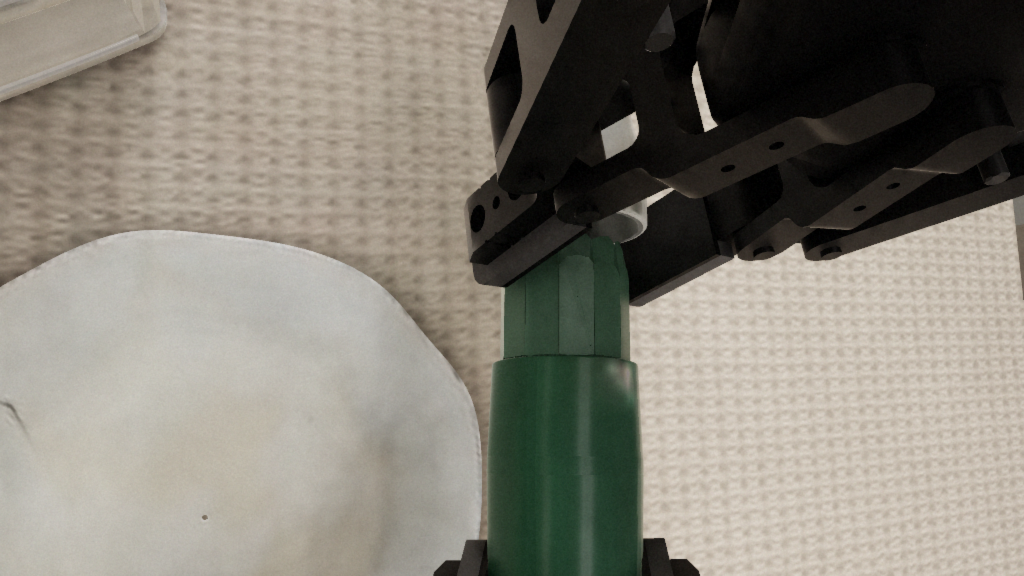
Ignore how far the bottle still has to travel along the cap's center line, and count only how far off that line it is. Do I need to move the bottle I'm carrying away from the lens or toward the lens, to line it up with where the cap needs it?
I need to move it toward the lens.
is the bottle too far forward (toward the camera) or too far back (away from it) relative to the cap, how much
too far back, 4.0 mm
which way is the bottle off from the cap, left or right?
left
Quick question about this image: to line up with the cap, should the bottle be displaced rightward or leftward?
It should be displaced rightward.
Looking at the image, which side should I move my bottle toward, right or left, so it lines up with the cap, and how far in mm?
Right, 1.9 mm
